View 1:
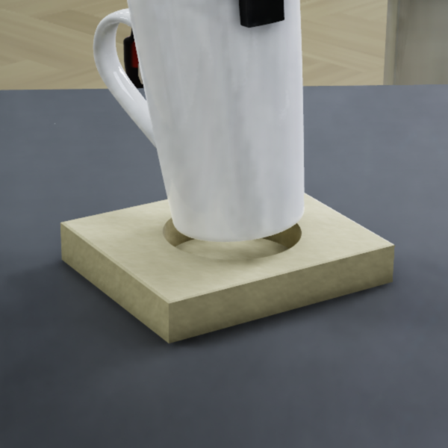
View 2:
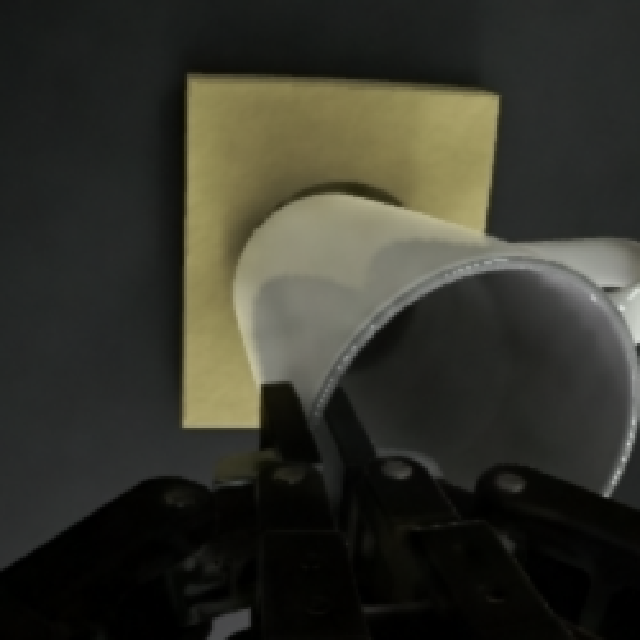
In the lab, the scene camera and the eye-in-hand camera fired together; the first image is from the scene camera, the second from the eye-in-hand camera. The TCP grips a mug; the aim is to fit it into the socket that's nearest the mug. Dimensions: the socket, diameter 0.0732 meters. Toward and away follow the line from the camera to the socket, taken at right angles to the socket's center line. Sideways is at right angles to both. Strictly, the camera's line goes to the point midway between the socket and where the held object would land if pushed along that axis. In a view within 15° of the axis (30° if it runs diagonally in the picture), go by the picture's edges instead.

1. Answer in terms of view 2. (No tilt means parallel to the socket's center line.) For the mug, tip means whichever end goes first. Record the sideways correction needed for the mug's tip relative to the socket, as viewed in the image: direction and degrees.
Right, 6.7°

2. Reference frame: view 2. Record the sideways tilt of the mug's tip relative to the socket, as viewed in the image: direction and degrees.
Left, 6.7°

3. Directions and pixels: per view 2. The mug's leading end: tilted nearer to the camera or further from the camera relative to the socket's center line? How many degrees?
further, 1.2 deg

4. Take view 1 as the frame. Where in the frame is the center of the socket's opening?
(232, 230)

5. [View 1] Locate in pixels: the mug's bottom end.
(239, 218)

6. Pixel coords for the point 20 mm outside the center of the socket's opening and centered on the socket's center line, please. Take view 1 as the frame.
(233, 195)

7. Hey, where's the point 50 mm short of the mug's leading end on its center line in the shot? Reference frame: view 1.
(229, 126)

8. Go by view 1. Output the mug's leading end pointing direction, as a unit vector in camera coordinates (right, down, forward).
[0.07, 0.91, 0.40]

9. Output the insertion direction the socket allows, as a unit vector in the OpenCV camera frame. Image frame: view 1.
[-0.05, 0.90, 0.43]

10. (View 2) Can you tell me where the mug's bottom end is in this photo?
(326, 287)

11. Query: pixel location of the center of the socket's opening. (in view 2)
(338, 278)

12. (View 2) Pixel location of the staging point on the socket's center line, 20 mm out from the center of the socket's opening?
(349, 297)

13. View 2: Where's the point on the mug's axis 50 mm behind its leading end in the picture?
(371, 332)

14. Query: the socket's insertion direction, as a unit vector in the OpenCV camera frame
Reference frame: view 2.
[-0.02, -0.38, 0.92]

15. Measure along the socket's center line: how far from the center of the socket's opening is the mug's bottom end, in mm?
9.6 mm

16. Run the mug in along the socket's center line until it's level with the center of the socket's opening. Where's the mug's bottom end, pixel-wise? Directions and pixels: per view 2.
(322, 278)

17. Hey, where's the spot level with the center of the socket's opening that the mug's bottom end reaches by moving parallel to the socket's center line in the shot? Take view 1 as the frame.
(239, 234)

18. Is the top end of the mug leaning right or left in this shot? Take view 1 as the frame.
Left.

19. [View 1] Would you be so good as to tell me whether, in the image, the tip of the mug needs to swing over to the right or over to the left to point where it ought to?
It needs to swing 6.6° over to the left.
